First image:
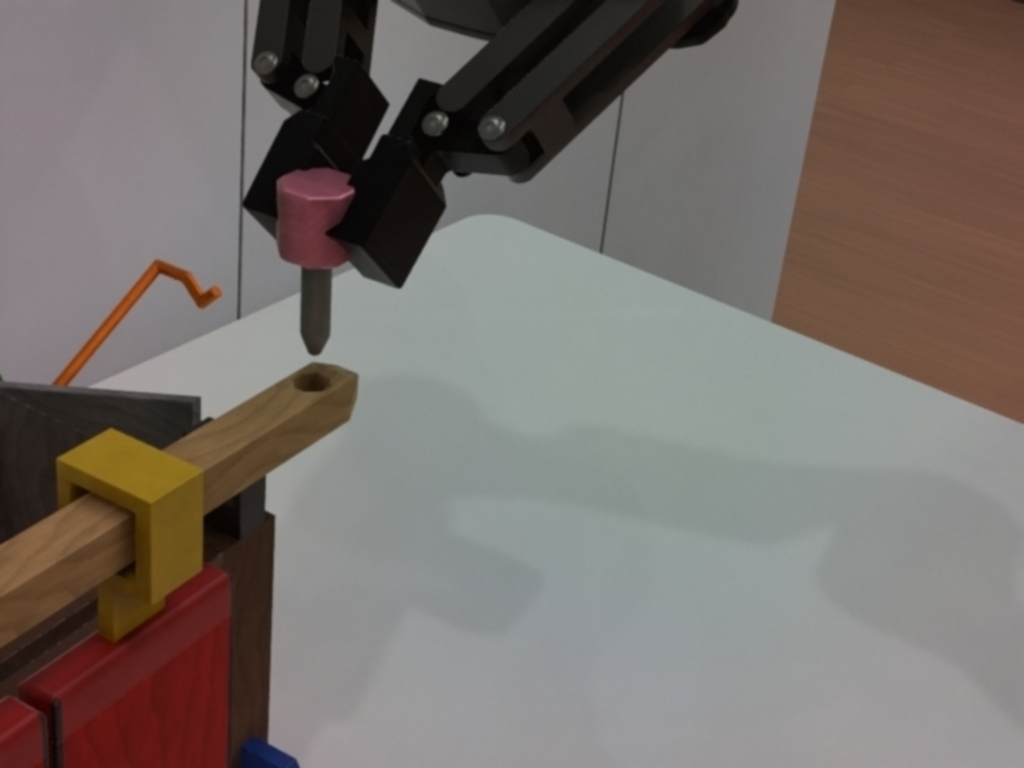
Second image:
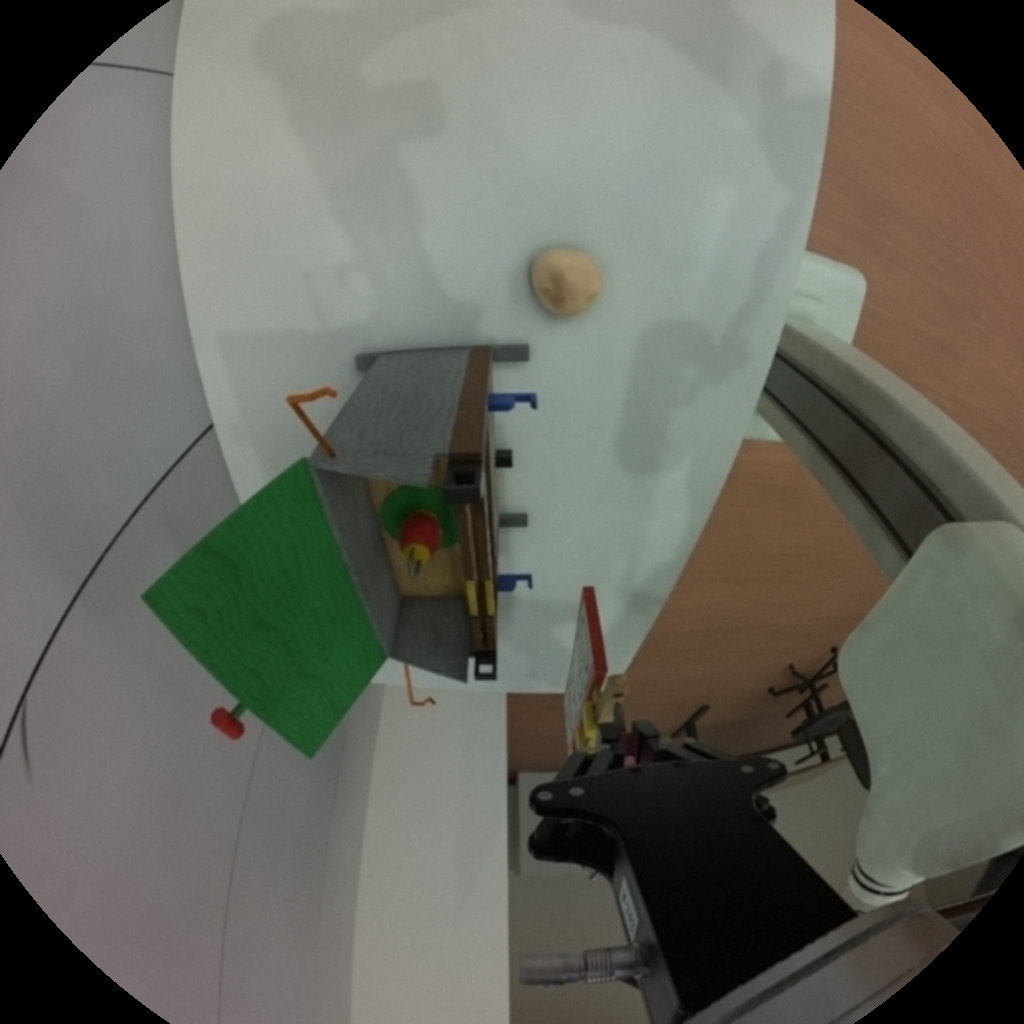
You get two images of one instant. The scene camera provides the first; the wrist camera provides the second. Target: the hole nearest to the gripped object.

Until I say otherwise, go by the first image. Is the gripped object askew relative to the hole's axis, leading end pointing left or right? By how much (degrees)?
1° right

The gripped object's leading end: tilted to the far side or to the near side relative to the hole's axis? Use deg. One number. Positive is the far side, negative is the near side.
-1

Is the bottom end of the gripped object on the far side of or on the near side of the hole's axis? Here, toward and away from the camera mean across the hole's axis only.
far side

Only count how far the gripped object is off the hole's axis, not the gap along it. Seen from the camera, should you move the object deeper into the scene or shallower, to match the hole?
Shallower
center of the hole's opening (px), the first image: [310, 382]
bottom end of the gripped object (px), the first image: [314, 353]
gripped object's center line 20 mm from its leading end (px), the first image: [317, 248]
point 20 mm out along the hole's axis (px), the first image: [315, 279]
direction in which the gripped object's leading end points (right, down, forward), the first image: [-0.08, 0.87, 0.48]
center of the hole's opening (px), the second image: [617, 695]
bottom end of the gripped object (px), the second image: [617, 702]
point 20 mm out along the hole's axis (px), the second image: [622, 731]
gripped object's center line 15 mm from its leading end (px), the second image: [620, 729]
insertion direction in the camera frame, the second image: [-0.01, -0.65, 0.76]
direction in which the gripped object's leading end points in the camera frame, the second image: [0.02, -0.65, 0.76]
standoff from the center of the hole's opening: 4.5 mm
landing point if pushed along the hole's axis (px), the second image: [615, 694]
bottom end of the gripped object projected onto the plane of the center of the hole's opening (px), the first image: [313, 376]
